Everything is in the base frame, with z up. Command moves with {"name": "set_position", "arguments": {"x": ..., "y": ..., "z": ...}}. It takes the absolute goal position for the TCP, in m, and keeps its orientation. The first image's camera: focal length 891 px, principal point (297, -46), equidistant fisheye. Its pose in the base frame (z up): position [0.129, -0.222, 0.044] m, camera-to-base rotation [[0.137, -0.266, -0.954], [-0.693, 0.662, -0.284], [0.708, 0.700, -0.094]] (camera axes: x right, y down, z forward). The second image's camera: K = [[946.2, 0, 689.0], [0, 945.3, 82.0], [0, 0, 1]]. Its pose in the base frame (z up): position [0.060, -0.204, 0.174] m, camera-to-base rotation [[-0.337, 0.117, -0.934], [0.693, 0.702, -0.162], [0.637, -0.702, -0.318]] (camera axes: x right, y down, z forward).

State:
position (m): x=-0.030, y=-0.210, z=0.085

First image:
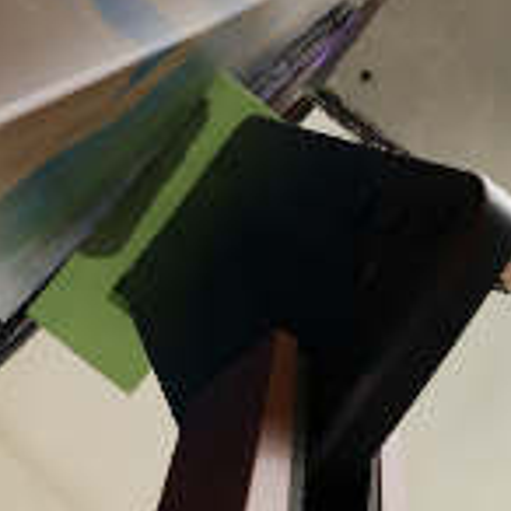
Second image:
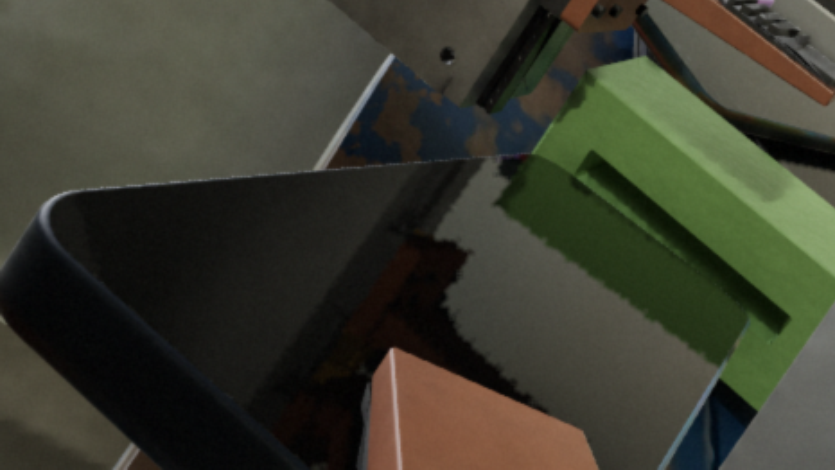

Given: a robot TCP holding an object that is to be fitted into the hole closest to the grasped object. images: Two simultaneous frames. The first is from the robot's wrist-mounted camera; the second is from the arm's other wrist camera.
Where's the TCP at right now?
x=-0.030, y=-0.210, z=0.085
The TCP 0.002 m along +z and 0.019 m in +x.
{"name": "set_position", "arguments": {"x": -0.011, "y": -0.210, "z": 0.087}}
